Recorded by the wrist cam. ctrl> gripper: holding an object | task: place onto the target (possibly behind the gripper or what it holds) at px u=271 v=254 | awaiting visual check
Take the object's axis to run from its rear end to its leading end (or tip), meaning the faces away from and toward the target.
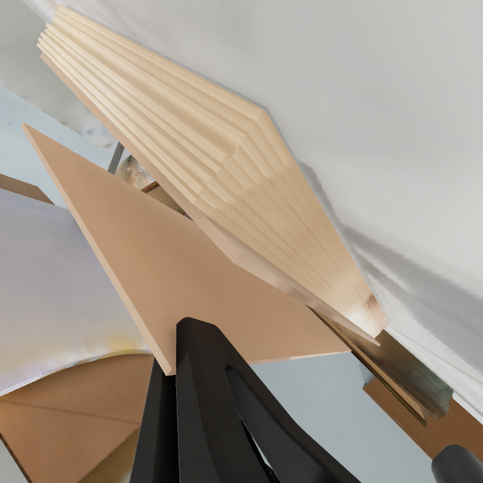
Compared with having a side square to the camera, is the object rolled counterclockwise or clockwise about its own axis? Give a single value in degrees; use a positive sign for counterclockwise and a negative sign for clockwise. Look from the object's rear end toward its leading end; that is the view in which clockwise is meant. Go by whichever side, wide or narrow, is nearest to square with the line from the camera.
26
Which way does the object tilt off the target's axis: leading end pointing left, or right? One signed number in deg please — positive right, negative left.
0
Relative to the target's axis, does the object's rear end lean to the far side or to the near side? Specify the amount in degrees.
Far side, 1 deg
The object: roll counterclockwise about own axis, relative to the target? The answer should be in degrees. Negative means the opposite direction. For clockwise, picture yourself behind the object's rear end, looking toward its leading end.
-2
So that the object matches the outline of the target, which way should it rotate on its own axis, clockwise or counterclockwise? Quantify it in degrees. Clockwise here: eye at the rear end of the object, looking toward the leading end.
Counterclockwise, 2 deg
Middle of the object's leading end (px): (246, 277)
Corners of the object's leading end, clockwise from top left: (16, 118), (260, 260), (352, 350), (171, 369)
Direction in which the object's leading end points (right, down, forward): [0.65, -0.75, -0.09]
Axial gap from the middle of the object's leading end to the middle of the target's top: 2.3 cm
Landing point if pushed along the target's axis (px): (269, 251)
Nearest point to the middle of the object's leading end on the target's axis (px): (246, 282)
